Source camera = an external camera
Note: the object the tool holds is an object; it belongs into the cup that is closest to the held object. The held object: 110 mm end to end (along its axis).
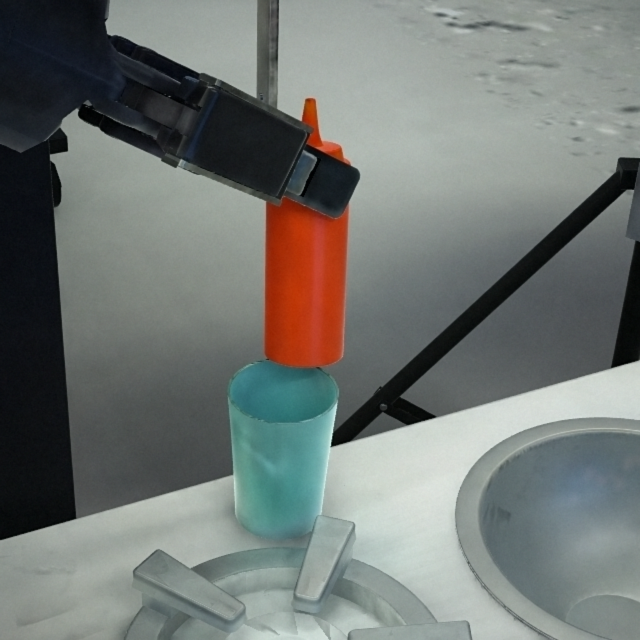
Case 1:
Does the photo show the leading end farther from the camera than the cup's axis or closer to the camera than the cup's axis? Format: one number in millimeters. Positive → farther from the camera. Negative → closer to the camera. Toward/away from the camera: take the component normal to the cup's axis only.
16.7
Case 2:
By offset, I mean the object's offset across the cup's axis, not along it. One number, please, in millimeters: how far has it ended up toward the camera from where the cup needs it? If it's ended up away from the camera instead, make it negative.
-16.7 mm
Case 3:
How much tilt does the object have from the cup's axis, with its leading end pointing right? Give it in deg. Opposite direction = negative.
1
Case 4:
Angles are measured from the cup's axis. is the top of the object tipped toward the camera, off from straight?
no
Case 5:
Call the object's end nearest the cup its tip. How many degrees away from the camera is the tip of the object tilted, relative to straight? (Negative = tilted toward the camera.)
-15°
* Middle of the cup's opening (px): (283, 390)
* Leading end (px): (303, 354)
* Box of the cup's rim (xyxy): [229, 359, 335, 422]
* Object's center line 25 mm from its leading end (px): (305, 299)
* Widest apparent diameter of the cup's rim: 106 px
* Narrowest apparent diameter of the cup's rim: 63 px
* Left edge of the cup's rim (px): (229, 387)
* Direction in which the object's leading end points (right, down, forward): [-0.03, 0.95, 0.31]
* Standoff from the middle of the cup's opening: 7.0 mm
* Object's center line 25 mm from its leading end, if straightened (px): (306, 306)
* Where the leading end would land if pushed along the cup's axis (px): (303, 368)
